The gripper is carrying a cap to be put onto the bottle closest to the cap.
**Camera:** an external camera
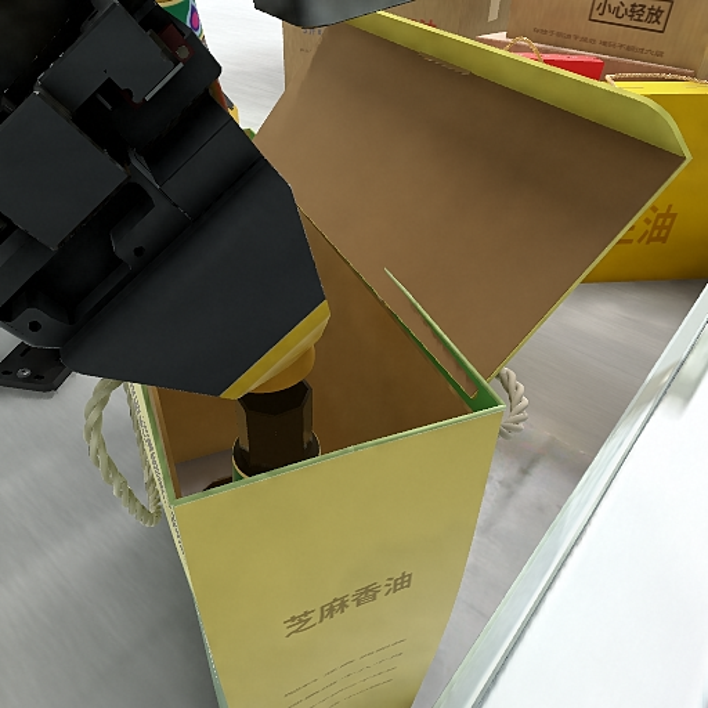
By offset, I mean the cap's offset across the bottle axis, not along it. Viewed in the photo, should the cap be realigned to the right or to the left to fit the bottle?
Right

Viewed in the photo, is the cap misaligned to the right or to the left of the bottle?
Left

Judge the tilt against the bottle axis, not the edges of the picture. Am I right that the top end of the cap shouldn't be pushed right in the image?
No
